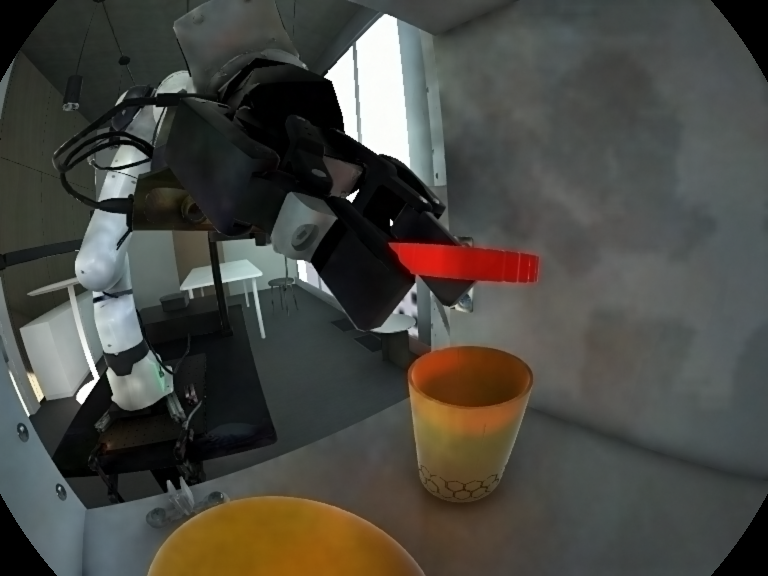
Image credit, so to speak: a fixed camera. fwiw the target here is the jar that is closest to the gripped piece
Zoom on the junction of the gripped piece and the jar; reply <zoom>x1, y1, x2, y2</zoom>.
<zoom>310, 210, 600, 500</zoom>
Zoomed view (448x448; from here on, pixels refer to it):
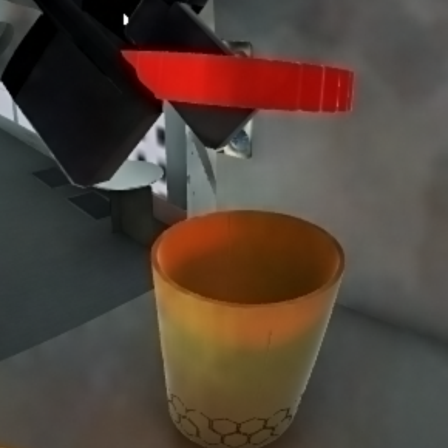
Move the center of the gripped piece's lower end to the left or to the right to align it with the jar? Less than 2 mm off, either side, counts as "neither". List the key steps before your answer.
Leading end at [228, 98], jar at [248, 249]
Gap along the axis ≈ 35.3 mm
Pushed straight on, it lands at [225, 251]
Its miss has a component of 23.1 px to the left
Scale that way ≈ 4.34 px/mm
Offset = 23.1 / 4.34 = 5.3 mm
So: right
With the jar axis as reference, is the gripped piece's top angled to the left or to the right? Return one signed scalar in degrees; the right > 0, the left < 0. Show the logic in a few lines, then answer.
Leading end at [228, 98]
10 mm back along its center line: [232, 49]
If it were straight, that would be at [227, 49]
The difference has a component of 4.3 px to the right
At about 4.91 px/mm, that's 4.3 / 4.91 = 0.9 mm
Its top leans asin(0.9 / 10) = 5° that way, so its leading end points to the left
So: 5
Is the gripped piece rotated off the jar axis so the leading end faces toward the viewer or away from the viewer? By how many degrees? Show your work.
If it were straight, the gripped piece would be seen about 79° from end-on
It's seen about 87° from end-on
Its top leans 87 - 79 = 8° away from the viewer, so its leading end points toward the viewer
So: toward, 8 degrees
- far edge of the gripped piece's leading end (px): [230, 92]
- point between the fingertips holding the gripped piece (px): [203, 143]
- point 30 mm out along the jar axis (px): [254, 122]
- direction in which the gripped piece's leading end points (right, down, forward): [-0.06, 0.99, 0.12]
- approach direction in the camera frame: [0.06, 0.97, 0.23]
